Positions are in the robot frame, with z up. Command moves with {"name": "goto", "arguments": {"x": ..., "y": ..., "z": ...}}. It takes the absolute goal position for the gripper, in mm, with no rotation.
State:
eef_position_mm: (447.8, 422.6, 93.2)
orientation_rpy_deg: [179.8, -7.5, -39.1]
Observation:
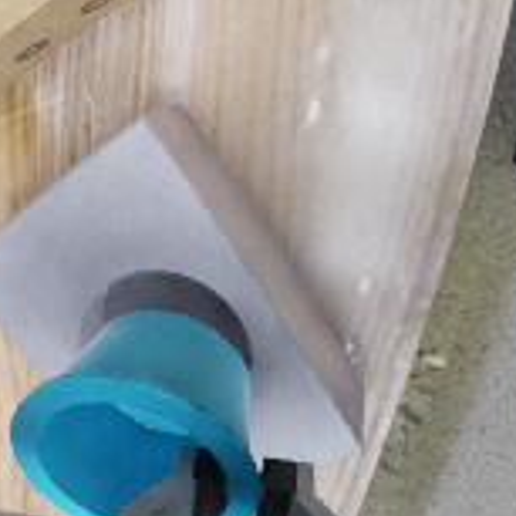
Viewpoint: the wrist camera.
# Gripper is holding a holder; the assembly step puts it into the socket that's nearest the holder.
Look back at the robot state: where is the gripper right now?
(447.8, 422.6, 93.2)

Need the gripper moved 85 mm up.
{"name": "goto", "arguments": {"x": 447.8, "y": 422.6, "z": 178.2}}
